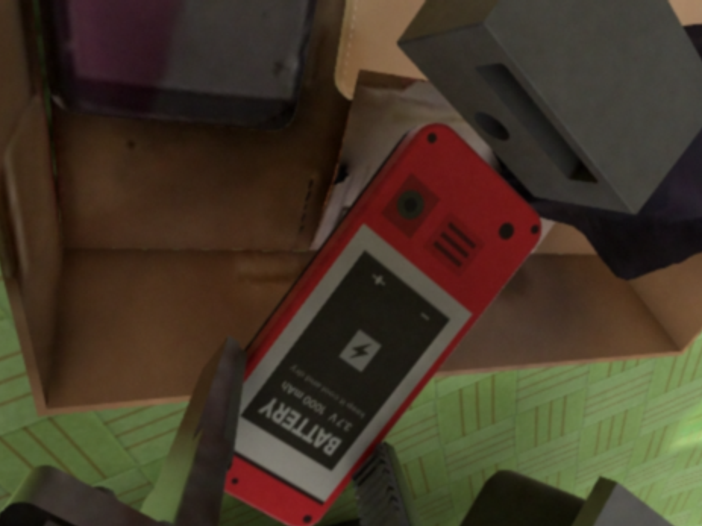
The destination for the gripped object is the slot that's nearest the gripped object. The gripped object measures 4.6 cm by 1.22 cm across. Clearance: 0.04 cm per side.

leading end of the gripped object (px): (487, 171)
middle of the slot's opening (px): (538, 127)
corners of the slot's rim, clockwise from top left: (473, 66), (503, 62), (599, 183), (567, 179)
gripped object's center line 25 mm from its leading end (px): (429, 246)
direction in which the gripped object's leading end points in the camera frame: [0.60, -0.79, -0.10]
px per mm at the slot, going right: 3.7
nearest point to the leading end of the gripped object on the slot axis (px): (497, 184)
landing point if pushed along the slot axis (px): (529, 112)

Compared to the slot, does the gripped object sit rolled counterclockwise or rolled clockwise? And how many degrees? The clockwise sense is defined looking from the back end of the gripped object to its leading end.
8 degrees counterclockwise

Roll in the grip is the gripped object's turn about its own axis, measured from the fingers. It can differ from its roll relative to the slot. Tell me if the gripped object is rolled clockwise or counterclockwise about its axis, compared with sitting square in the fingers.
clockwise

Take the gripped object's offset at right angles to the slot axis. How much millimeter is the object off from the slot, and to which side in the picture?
4.4 mm to the left

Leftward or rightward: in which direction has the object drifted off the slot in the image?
Leftward

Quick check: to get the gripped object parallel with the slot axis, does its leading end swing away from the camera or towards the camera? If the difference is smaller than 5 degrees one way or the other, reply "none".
none

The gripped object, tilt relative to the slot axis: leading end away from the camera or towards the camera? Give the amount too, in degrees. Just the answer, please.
1 degree towards

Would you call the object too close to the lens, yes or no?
Yes

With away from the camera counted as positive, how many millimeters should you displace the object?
4.4 mm

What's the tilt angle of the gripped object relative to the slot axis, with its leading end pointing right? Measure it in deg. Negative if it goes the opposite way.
1
